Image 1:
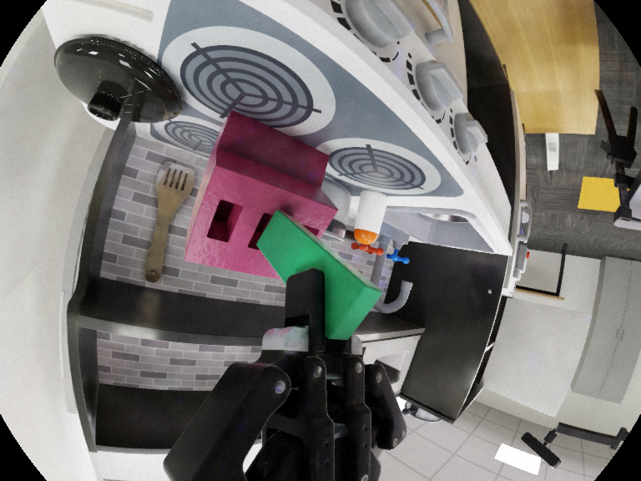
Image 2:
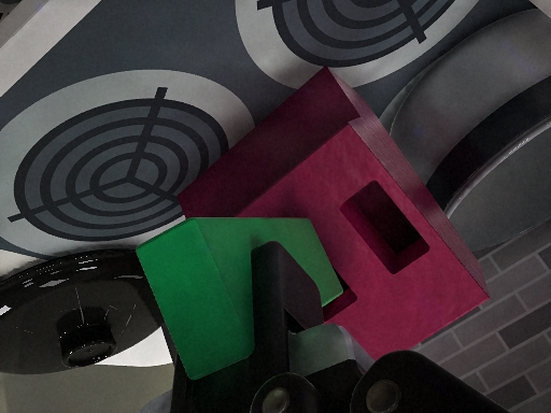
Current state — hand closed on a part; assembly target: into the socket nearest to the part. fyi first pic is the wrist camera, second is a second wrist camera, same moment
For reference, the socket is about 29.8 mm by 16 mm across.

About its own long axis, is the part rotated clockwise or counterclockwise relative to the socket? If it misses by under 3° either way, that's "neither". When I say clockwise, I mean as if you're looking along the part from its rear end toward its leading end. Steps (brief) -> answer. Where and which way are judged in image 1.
Across its leading end, its midline runs from [263, 247] to [285, 212]
Matched to the socket, that would run from [267, 248] to [282, 211]
So it's rolled about 11° clockwise
Final answer: clockwise

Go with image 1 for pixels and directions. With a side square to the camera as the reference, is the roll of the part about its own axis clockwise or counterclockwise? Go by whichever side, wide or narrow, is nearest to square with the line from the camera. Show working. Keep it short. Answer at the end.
Across its leading end, its midline runs from [263, 247] to [285, 212]
Square to the camera, that would run from [259, 244] to [289, 216]
So it's rolled about 18° counterclockwise
Final answer: counterclockwise

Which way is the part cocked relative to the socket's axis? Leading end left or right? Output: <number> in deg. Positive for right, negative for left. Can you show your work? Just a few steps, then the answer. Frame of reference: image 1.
Leading end at [274, 230]
50 mm back along its center line: [310, 268]
If it were straight, that would be at [294, 282]
The difference has a component of 19.6 px right
At about 1.88 px/mm, that's 19.6 / 1.88 = 10.4 mm
Its rear end leans asin(10.4 / 50) = 12° that way, so its leading end points left
Final answer: -12

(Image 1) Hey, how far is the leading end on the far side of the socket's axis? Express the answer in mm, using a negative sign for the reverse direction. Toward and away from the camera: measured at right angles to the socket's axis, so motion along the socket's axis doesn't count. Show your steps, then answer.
Image 1: leading end at [274, 230], socket at [265, 233]
Image 2: leading end at [308, 262], socket at [314, 278]
Let g be the gap along the axis, d the offset away from image 1's camera, and s the offset to the right in image 1
s ≈ 6.3 mm
In image 1 it looks -0.1 mm out along the axis: 0.59 g + 0.81 d - 0.02 s = -0.1
In image 2 it looks -4.5 mm across the axis (right is positive): 0.94 d - 0.33 s = -4.5
Solving: g = 3.6 mm, d = -2.6 mm
Final answer: -2.6

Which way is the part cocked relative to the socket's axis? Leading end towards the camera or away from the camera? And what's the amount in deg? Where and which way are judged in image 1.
away, 5°

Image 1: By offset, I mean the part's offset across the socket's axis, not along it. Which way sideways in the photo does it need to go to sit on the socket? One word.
left

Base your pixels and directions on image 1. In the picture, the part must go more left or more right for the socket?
More left
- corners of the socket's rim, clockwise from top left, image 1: [263, 212], [284, 218], [267, 252], [247, 247]
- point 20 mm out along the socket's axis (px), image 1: [271, 251]
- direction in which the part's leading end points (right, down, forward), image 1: [-0.52, -0.43, 0.73]
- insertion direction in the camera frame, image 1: [-0.35, -0.58, 0.73]
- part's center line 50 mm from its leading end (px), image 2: [259, 277]
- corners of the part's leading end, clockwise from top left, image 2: [272, 234], [309, 216], [345, 292], [307, 309]
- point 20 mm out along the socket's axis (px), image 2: [302, 298]
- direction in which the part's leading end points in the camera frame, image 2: [0.31, 0.02, 0.95]
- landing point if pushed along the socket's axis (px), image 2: [310, 259]
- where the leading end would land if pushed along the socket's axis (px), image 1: [273, 227]

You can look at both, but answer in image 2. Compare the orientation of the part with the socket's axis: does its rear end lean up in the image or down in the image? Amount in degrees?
up, 13°

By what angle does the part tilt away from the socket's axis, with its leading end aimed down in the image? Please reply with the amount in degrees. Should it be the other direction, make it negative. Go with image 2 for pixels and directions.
13
